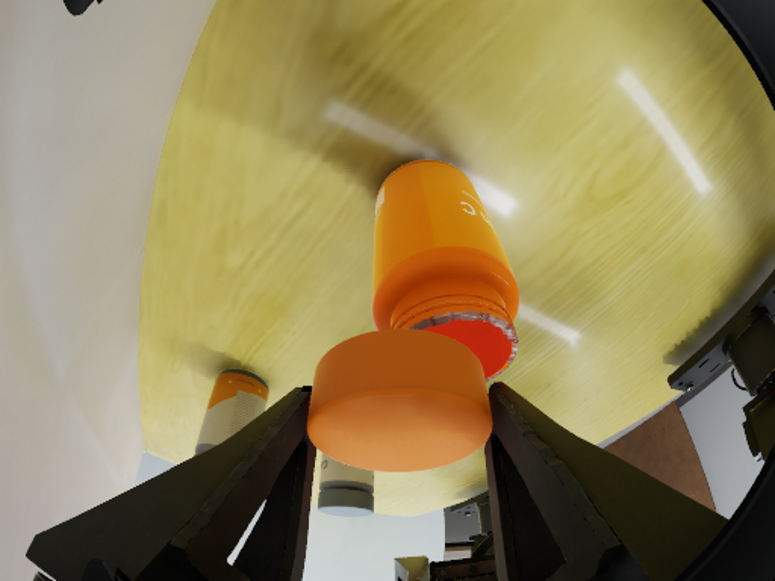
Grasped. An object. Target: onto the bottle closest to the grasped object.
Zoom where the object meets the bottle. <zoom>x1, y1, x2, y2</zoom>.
<zoom>200, 210, 560, 570</zoom>
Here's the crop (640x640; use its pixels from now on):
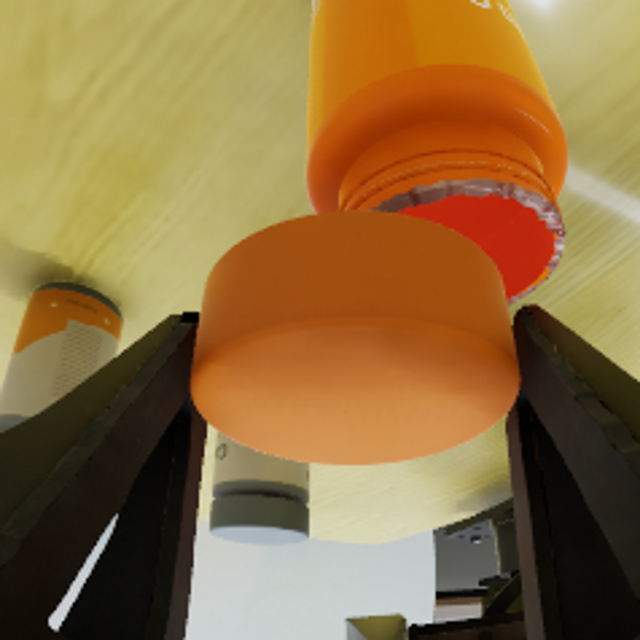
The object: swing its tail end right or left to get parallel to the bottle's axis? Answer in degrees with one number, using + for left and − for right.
-0.4
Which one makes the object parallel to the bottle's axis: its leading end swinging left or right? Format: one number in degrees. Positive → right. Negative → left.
-0.4
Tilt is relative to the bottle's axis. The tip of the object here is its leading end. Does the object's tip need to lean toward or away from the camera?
It needs to lean toward the camera.
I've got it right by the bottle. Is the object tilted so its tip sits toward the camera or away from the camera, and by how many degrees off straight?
Tip away from the camera, 2.6°
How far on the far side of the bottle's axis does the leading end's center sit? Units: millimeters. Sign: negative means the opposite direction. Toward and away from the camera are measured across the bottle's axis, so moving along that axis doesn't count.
1.0
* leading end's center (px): [354, 312]
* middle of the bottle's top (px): [454, 263]
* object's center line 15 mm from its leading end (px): [355, 391]
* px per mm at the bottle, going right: 5.8
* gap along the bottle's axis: 7.3 mm
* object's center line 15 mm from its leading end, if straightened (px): [356, 393]
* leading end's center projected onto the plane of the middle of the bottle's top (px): [353, 277]
